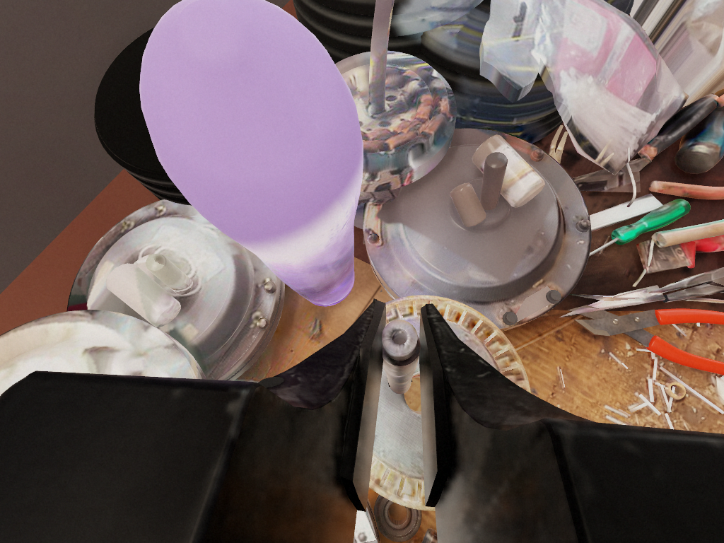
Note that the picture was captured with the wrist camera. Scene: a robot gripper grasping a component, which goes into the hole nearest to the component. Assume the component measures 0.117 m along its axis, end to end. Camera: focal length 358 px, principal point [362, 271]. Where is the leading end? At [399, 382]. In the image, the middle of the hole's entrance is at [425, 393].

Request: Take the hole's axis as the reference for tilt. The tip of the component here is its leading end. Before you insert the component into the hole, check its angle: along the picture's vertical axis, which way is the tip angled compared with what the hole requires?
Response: Down
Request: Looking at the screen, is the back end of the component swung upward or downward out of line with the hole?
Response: upward
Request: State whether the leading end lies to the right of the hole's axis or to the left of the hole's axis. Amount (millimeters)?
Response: 16.2 mm left
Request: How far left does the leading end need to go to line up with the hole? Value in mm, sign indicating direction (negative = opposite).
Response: -16.2
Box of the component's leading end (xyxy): [388, 371, 410, 394]
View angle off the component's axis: 7°
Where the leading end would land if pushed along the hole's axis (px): [399, 382]
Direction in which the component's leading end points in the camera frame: [0.10, 0.41, 0.91]
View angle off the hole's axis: 4°
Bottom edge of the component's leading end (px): [400, 394]
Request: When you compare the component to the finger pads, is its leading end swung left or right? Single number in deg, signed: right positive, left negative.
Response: 1
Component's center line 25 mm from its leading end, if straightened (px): [399, 380]
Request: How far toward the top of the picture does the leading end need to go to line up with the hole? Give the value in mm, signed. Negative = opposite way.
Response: -6.2
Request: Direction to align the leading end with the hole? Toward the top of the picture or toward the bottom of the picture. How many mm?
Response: 6.2 mm down
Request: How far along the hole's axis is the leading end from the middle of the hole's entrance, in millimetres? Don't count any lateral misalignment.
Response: Can't tell exactly from nearly end-on: about 0 to 20 mm. A side view would settle it.
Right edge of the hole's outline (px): [448, 392]
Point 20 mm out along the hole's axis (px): [428, 392]
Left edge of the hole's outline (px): [403, 393]
